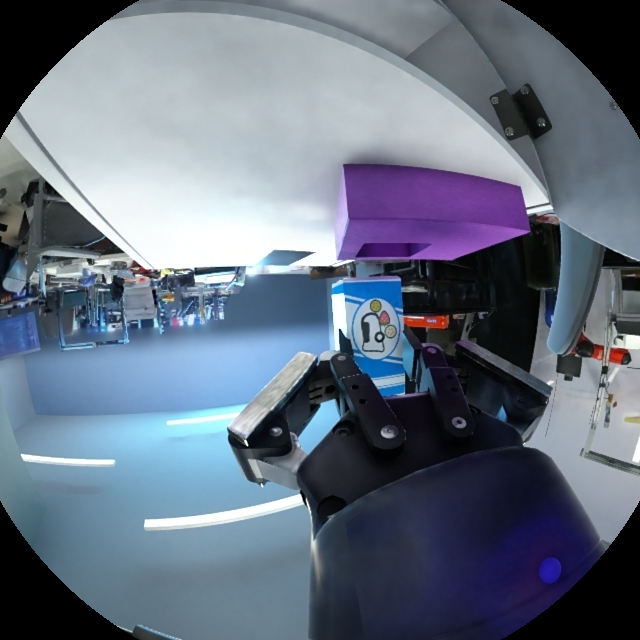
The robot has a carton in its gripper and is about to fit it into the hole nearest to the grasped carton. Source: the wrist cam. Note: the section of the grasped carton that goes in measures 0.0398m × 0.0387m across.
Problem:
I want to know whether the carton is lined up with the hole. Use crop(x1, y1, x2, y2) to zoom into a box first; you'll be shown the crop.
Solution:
crop(260, 210, 490, 440)
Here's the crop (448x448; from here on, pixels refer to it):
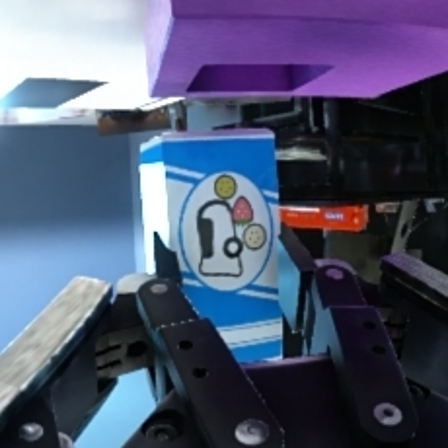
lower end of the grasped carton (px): (202,135)
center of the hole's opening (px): (255,79)
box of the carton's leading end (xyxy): [139, 127, 274, 143]
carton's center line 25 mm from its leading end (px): (207,206)
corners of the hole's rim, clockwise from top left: (202,63), (339,65), (293,91), (184,93)
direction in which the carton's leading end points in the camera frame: [-0.08, -1.00, -0.06]
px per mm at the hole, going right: 3.0
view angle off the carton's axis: 85°
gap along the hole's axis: 16.6 mm
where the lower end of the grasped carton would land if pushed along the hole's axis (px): (199,89)
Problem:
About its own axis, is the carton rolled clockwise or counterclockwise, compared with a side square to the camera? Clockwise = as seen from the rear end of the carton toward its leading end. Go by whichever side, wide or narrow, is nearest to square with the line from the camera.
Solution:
clockwise
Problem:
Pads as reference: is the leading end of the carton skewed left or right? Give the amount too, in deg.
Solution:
1° left
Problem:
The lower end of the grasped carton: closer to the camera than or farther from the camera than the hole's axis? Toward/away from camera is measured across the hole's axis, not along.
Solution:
farther
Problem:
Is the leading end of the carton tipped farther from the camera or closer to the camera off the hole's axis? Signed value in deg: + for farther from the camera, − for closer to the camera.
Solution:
-1
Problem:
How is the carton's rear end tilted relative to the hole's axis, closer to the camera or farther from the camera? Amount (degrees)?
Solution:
1° farther
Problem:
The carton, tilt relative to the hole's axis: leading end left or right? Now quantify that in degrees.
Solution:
1° left
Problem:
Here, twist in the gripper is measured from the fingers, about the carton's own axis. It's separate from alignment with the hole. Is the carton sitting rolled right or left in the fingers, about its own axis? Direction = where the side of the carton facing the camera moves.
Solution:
right
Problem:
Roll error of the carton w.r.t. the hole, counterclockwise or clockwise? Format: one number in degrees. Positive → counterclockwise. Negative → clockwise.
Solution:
-8
